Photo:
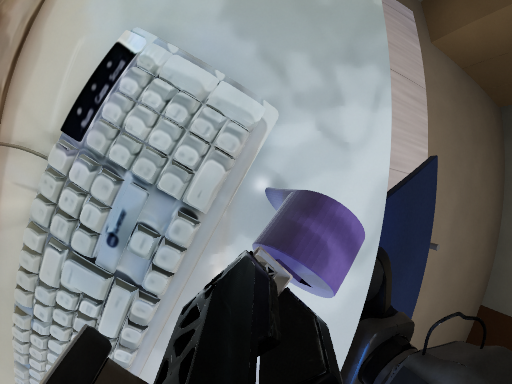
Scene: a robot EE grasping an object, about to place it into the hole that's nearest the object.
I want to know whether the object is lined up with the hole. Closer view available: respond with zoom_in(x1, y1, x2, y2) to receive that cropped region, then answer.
zoom_in(210, 200, 330, 320)
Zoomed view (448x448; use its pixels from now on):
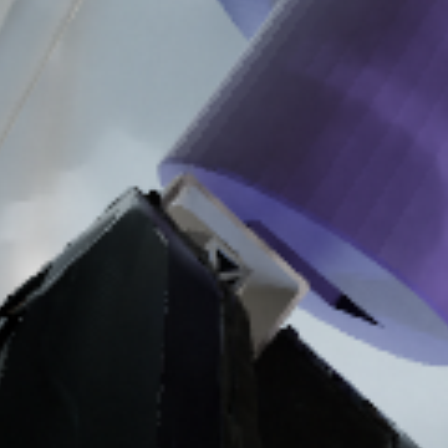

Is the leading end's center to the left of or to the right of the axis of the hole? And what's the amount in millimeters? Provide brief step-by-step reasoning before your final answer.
Leading end at (235, 227), hole at (304, 272)
Gap along the axis ≈ 0.6 mm
Pushed straight in, it lands at (237, 223)
Its miss has a component of 82.7 px left
Scale that way ≈ 7.75 px/mm
Offset = 82.7 / 7.75 = 10.7 mm
Final answer: 10.7 mm left

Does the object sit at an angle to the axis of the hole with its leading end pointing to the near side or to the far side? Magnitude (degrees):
1 degree to the far side

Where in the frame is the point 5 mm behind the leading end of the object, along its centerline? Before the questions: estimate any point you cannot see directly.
(211, 258)

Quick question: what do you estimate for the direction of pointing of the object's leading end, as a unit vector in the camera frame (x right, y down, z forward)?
[0.61, -0.69, 0.40]

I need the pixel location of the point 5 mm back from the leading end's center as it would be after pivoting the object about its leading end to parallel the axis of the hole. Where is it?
(212, 259)
